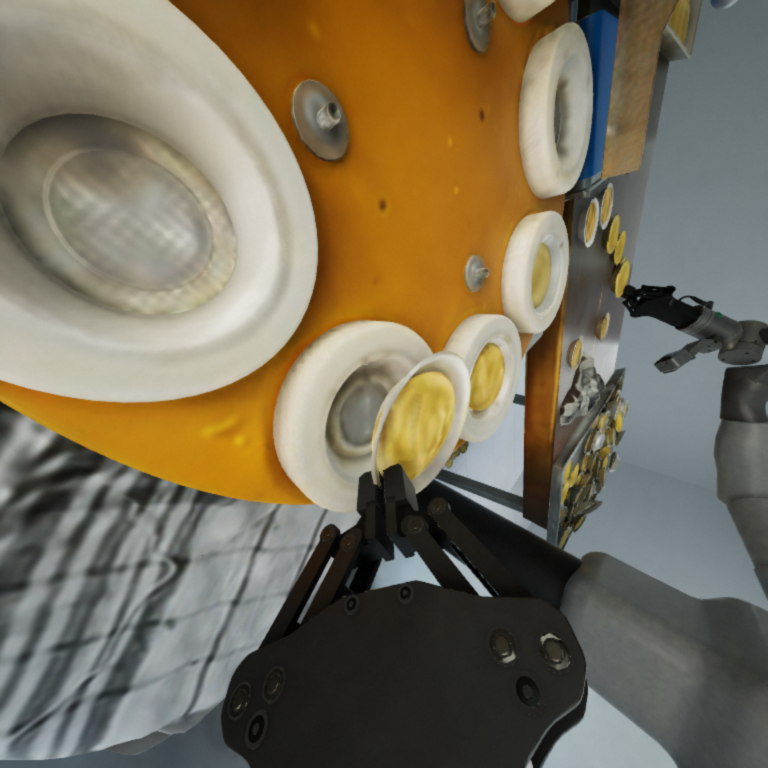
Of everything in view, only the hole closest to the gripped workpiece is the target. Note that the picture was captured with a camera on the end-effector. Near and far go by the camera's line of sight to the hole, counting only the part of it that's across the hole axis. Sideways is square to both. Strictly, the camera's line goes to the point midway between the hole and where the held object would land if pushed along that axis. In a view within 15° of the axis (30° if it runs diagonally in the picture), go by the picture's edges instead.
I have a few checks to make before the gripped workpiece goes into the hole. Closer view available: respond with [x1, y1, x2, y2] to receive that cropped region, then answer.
[250, 260, 520, 530]
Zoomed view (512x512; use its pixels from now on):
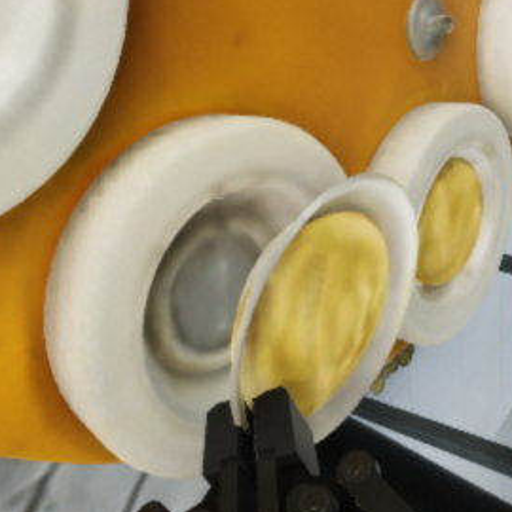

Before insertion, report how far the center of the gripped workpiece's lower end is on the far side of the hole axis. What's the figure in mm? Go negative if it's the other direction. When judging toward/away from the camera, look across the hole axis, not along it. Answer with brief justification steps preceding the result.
Leading end at (296, 298), hole at (251, 305)
Gap along the axis ≈ 12.6 mm
Pushed straight in, it lands at (264, 285)
Its miss has a component of 4.6 px away from the camera
Scale that way ≈ 2.38 px/mm
Offset = 4.6 / 2.38 = 1.9 mm
Answer: 1.9

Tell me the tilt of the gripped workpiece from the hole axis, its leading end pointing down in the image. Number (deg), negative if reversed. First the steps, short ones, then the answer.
Leading end at (296, 298)
10 mm back along its center line: (326, 313)
If it were straight, that would be at (325, 309)
The difference has a component of 2.5 px down in the image
At about 3.91 px/mm, that's 2.5 / 3.91 = 0.6 mm
Its back end leans asin(0.6 / 10) = 3° that way, so its leading end points up in the image
Answer: -3

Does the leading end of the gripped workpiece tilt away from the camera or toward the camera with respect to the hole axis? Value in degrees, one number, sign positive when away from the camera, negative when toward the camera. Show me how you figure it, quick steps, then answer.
If it were straight, the gripped workpiece would be seen about 52° from end-on
It's seen about 57° from end-on
Its back end leans 57 - 52 = 5° away from the camera, so its leading end points toward the camera
Answer: -5
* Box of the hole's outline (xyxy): [143, 182, 330, 423]
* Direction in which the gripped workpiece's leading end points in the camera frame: [-0.71, -0.30, 0.64]
